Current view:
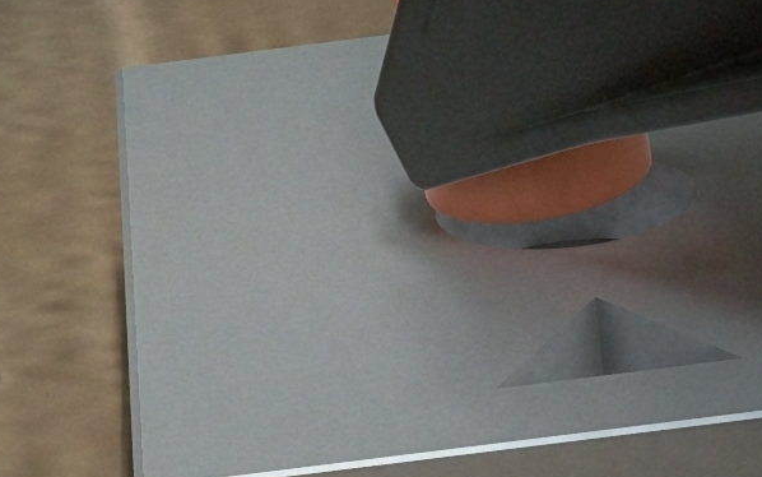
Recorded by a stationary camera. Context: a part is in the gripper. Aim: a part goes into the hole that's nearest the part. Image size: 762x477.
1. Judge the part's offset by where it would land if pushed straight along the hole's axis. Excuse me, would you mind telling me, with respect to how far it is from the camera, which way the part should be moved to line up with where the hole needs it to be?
Nearer the camera
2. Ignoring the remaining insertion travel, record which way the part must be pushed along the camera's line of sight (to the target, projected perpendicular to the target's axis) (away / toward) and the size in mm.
Toward, 1.3 mm
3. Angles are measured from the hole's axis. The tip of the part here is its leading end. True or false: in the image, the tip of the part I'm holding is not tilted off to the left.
True
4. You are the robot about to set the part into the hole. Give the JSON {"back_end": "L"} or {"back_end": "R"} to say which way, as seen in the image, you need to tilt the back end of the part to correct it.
{"back_end": "R"}
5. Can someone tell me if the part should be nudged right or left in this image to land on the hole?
It should be nudged right.
